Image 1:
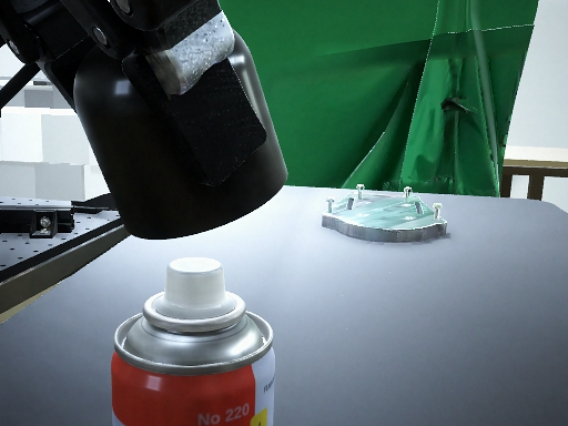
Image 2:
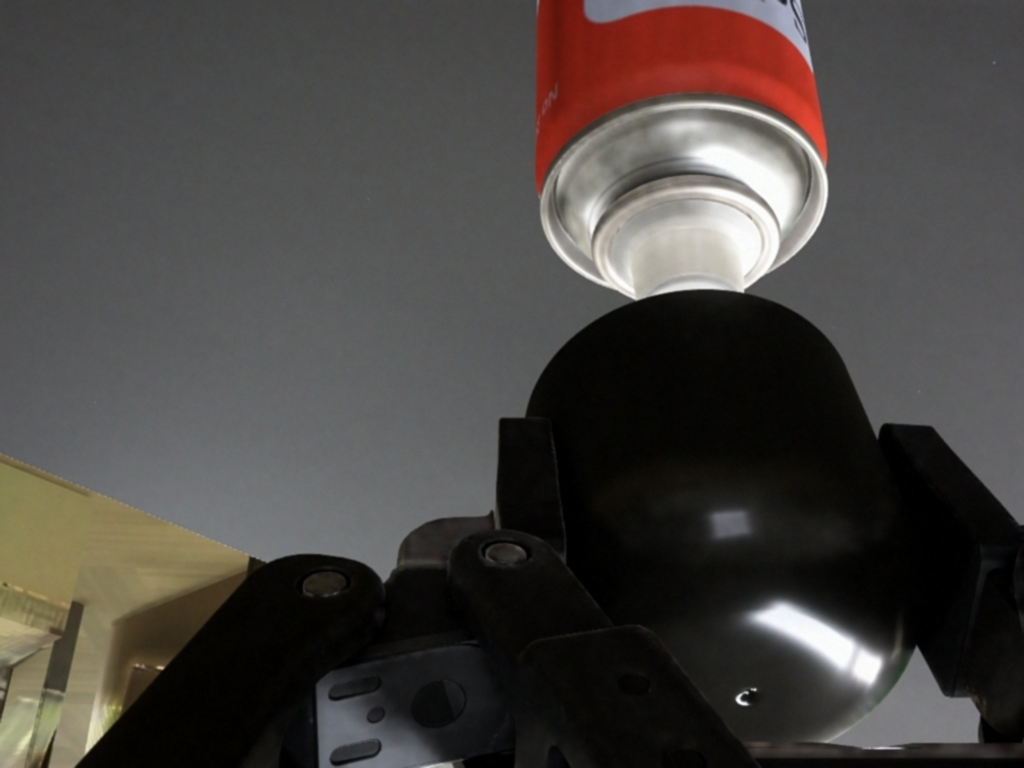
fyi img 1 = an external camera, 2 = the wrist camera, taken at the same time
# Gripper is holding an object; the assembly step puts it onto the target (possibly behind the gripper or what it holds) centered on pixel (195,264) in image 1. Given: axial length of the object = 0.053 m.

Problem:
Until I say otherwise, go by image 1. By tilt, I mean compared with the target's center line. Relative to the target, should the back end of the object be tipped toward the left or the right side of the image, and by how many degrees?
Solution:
Toward the right side, 19 degrees
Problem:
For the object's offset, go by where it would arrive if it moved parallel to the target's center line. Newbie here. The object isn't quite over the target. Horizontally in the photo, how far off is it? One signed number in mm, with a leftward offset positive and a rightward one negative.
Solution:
-3.2 mm
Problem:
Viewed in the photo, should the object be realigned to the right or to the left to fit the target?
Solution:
Left
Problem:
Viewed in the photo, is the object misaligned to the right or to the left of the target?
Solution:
Right
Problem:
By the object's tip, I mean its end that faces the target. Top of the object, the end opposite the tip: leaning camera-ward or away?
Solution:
Camera-ward
